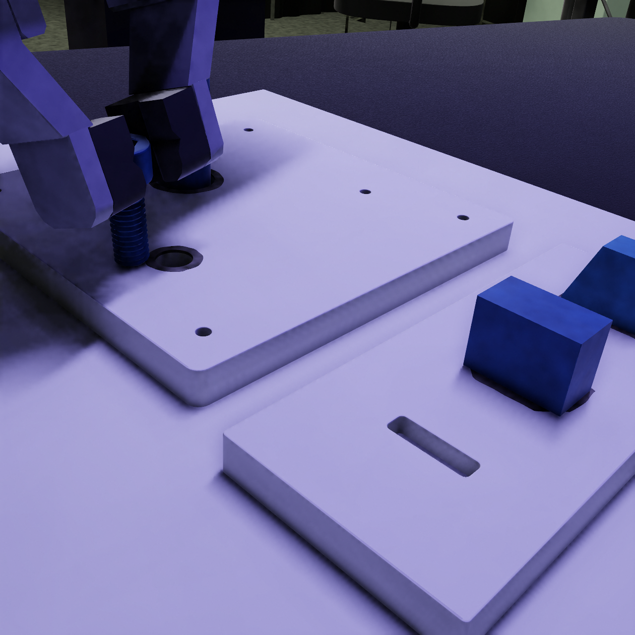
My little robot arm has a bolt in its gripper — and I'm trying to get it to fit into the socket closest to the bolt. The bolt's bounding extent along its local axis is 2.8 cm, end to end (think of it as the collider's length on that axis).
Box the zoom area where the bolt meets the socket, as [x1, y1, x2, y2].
[20, 150, 200, 330]
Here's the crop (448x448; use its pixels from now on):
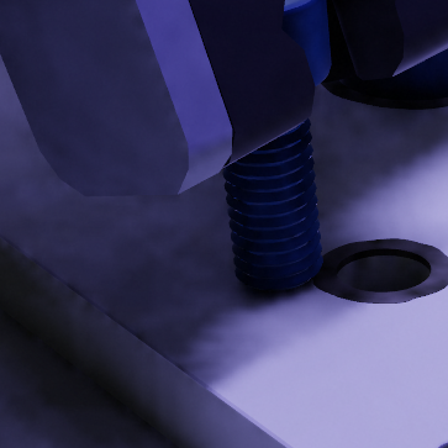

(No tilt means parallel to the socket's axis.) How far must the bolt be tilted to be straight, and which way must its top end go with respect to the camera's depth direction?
3 degrees, top end away from the camera

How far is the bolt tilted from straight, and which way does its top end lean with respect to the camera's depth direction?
3 degrees, top end toward the camera

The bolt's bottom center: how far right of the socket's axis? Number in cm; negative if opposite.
-1.0

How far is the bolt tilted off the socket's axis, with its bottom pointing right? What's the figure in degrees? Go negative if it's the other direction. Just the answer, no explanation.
2

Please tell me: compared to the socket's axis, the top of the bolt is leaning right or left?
left

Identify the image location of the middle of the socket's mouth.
(384, 270)

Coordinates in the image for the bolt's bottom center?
(279, 270)

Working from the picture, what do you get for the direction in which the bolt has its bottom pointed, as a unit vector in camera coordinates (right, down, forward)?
[-0.05, 0.81, 0.58]

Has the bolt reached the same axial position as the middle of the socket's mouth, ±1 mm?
yes

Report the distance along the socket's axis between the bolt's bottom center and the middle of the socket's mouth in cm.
0.1 cm

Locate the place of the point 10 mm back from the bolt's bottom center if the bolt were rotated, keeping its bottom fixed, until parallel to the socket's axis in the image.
(272, 171)

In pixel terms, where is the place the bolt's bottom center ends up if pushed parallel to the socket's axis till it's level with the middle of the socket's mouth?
(280, 276)
